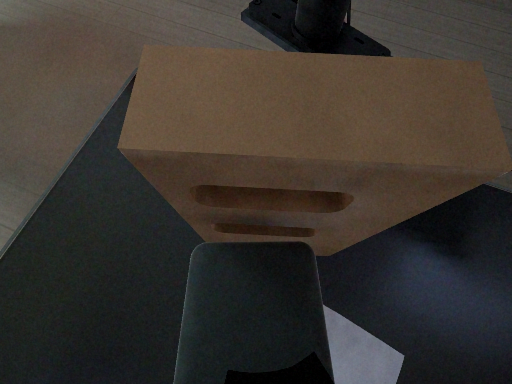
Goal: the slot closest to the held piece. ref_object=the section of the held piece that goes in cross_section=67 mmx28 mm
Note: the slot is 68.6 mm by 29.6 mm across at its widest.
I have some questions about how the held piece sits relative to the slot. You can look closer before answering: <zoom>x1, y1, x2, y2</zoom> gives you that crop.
<zoom>80, 84, 380, 384</zoom>
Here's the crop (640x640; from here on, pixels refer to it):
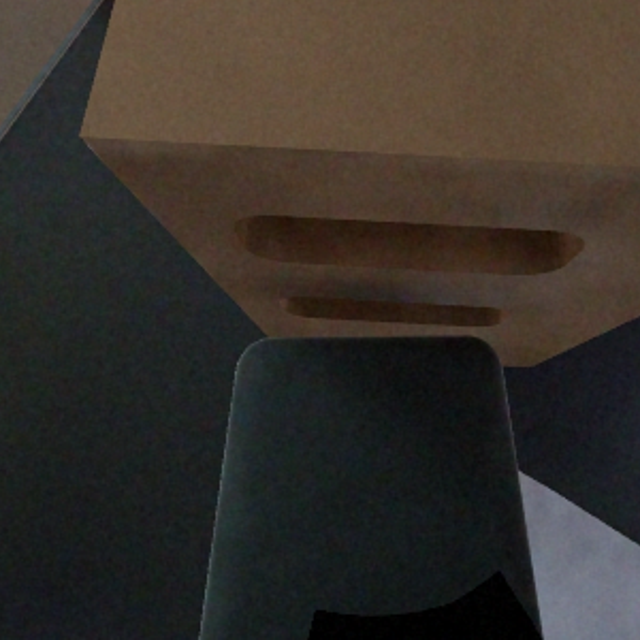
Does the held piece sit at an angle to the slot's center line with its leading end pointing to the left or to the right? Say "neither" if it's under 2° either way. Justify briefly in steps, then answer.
Leading end at (369, 347)
50 mm back along its center line: (370, 560)
If it were straight, that would be at (357, 558)
The difference has a component of 14.1 px to the right
At about 4.39 px/mm, that's 14.1 / 4.39 = 3.2 mm
Its rear end leans asin(3.2 / 50) = 4° that way, so its leading end points to the left
Final answer: left
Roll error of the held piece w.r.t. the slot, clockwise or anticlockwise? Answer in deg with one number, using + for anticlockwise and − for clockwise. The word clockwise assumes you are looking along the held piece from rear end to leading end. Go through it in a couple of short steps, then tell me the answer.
Across its leading end, its midline runs from (260, 348) to (478, 346)
Matched to the slot, that would run from (260, 348) to (478, 347)
So it's rolled about 1° anticlockwise
Final answer: +1
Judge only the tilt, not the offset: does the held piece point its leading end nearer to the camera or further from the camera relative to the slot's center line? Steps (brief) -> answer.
If it were straight, the held piece would be seen about 81° from end-on
It's seen about 65° from end-on
Its rear end leans 81 - 65 = 16° nearer to the camera, so its leading end points further from the camera
Final answer: further
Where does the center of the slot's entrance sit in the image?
(393, 313)
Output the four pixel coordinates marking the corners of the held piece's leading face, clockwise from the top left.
(254, 332), (484, 330), (473, 361), (265, 363)
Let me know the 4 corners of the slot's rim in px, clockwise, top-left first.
(274, 295), (517, 308), (495, 328), (288, 316)
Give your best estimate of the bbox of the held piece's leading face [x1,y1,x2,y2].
[254, 330, 484, 363]
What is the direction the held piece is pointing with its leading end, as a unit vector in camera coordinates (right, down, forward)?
[-0.01, -0.80, 0.59]
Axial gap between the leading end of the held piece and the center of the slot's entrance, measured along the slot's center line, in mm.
13.8 mm
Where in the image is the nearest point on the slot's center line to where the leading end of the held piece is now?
(391, 358)
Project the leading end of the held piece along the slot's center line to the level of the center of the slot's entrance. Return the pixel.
(372, 297)
